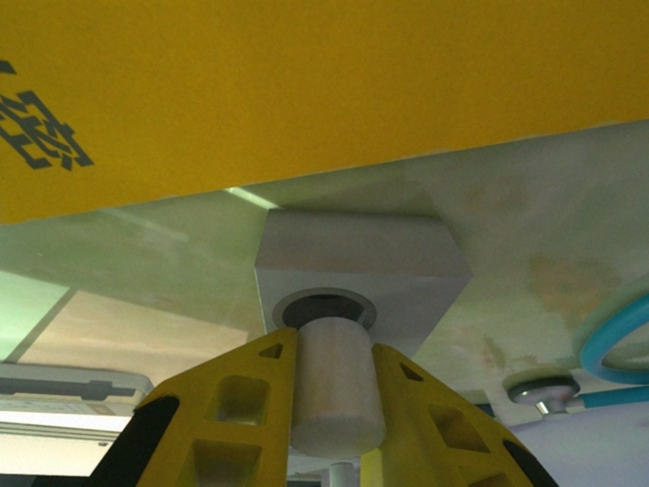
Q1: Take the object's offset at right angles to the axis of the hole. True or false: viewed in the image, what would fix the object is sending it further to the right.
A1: False
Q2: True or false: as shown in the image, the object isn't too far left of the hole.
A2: True
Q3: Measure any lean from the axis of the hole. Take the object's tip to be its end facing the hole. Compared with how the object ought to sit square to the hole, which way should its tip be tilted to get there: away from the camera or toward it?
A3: Toward it
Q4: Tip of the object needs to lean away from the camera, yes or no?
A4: No
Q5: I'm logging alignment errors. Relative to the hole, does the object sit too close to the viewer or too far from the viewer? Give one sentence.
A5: It sits too far from the viewer.
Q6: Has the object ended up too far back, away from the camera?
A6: Yes
